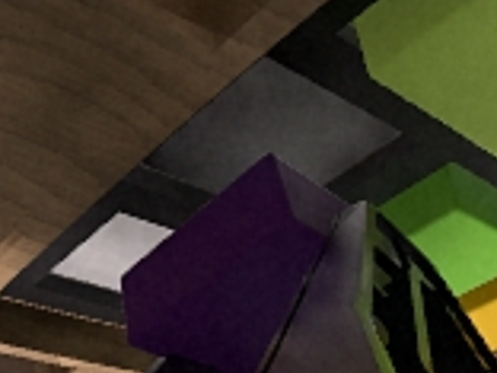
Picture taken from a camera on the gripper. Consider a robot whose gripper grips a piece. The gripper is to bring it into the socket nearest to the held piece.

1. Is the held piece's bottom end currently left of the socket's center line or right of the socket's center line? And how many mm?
Left, 3.0 mm
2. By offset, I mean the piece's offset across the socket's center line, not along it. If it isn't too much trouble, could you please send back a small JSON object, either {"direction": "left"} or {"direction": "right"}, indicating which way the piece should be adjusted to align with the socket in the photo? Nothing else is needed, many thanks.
{"direction": "right"}
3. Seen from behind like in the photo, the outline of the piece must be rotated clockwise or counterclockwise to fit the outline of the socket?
counterclockwise
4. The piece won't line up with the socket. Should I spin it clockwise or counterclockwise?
Spin it 7° counterclockwise.
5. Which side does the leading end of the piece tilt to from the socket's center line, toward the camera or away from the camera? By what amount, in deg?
Away, 10°
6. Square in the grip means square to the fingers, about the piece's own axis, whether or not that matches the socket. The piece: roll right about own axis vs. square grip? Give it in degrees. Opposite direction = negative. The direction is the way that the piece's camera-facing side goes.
0
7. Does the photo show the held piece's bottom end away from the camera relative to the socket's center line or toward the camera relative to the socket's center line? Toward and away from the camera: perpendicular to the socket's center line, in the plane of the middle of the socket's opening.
Away
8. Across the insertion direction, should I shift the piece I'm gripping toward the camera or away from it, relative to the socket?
I should shift it toward the camera.
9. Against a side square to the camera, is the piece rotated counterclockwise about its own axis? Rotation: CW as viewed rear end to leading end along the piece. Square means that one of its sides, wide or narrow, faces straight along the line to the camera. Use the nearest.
Yes
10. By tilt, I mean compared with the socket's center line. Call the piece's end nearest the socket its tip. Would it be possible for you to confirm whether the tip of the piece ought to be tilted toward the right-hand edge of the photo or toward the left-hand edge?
It ought to be tilted toward the right-hand edge.
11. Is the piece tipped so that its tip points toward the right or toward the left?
Its tip points toward the left.
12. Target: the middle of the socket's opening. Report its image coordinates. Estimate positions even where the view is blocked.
(272, 161)
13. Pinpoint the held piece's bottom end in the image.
(262, 255)
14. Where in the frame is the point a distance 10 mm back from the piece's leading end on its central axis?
(279, 316)
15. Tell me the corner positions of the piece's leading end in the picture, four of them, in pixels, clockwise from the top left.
(117, 275), (268, 147), (398, 235), (258, 334)
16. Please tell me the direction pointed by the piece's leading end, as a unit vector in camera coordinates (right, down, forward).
[-0.21, -0.71, 0.68]
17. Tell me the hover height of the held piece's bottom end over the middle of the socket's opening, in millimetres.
12.0 mm
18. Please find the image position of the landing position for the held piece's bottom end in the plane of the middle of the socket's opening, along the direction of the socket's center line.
(253, 180)
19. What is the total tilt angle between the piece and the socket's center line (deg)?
12°
